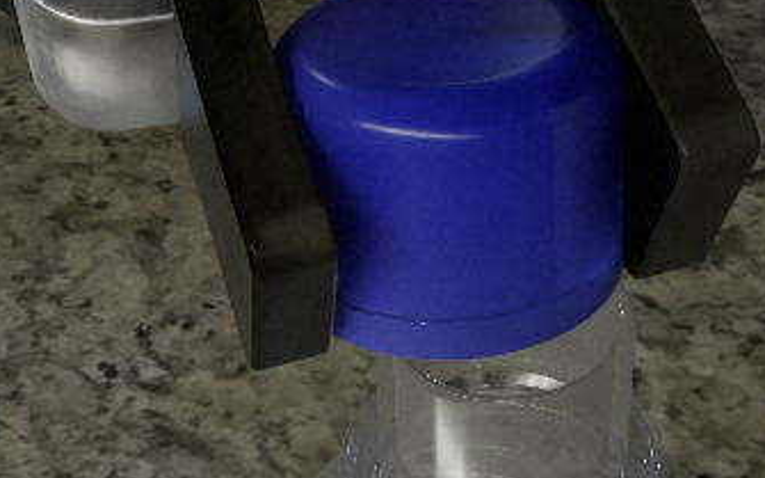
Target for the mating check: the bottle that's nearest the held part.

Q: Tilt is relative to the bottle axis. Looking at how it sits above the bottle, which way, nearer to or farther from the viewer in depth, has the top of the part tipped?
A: Away from the viewer
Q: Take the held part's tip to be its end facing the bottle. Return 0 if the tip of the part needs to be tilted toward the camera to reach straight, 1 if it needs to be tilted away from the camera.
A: 1
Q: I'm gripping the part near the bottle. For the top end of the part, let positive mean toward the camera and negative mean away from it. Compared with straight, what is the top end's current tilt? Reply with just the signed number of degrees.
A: -5
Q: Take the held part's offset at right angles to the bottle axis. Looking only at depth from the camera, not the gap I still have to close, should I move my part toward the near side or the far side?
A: Toward the far side.
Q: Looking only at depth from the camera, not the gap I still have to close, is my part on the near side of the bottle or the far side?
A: It's on the near side.
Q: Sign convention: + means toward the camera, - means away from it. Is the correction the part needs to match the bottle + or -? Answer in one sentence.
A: The correction is -.
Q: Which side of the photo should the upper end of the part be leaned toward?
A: The right.
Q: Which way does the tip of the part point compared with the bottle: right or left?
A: Right
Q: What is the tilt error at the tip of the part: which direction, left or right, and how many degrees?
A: Right, 2°
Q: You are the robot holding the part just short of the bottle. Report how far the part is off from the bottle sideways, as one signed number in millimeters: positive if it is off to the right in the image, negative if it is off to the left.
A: -4.6 mm
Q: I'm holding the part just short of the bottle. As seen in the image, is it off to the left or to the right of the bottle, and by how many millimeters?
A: To the left, 4.6 mm
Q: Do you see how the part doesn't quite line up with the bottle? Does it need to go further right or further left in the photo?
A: It needs to go further right.
